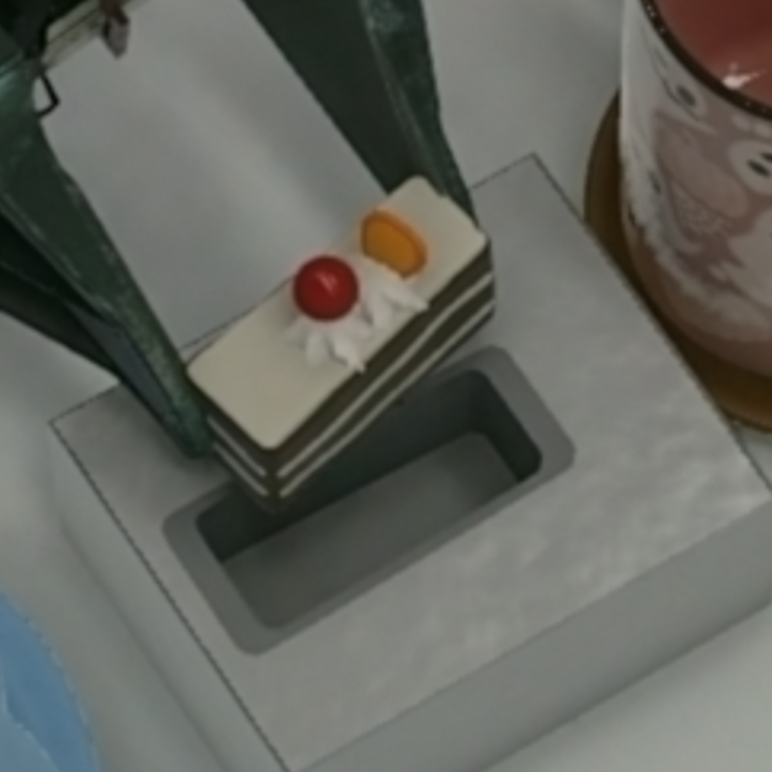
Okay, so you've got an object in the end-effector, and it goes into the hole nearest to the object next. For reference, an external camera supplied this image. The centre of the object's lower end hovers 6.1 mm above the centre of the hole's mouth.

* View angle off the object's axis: 24°
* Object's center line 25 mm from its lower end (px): (342, 326)
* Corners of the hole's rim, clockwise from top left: (187, 518), (474, 356), (555, 471), (267, 636)

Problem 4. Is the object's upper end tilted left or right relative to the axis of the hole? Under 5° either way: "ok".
ok
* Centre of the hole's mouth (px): (370, 494)
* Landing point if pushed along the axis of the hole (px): (345, 390)

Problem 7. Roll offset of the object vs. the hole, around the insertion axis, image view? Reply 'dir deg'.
ccw 12
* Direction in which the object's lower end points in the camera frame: [-0.06, 0.37, 0.93]

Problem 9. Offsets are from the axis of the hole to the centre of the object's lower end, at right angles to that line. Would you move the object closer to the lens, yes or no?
Yes

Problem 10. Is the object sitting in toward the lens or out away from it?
out
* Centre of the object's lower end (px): (345, 377)
